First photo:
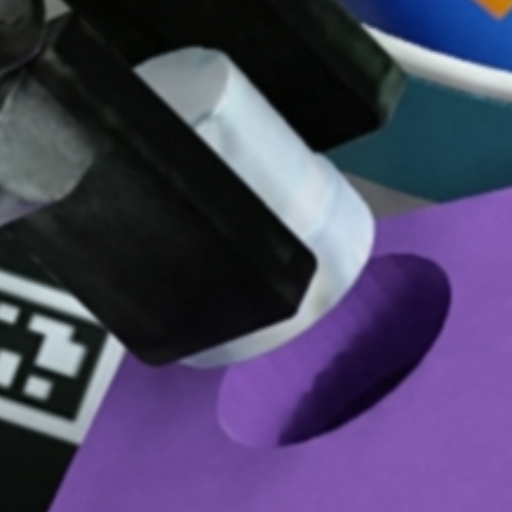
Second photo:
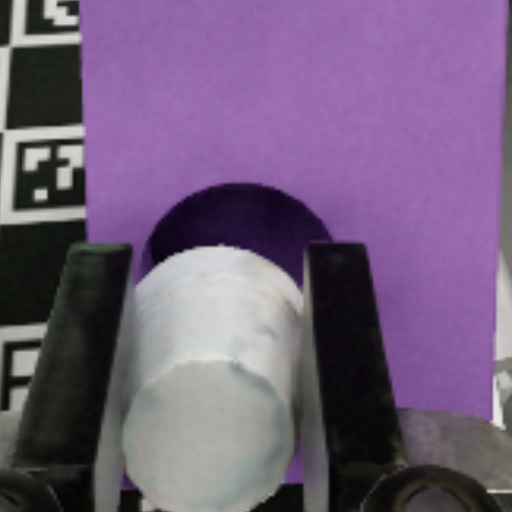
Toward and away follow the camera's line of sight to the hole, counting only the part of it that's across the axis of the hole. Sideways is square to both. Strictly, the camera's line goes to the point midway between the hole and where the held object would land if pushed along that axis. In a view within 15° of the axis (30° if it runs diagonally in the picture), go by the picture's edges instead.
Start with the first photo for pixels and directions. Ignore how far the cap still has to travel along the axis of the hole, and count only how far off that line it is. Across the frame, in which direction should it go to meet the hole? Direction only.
right
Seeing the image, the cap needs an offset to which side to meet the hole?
The right
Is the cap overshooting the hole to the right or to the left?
left
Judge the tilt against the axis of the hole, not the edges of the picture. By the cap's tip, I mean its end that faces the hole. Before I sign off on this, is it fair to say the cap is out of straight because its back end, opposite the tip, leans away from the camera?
No
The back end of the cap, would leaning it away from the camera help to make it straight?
Yes
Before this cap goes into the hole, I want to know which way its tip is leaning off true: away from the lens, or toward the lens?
Away from the lens
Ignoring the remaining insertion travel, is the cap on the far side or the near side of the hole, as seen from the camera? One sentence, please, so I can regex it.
It is on the far side.
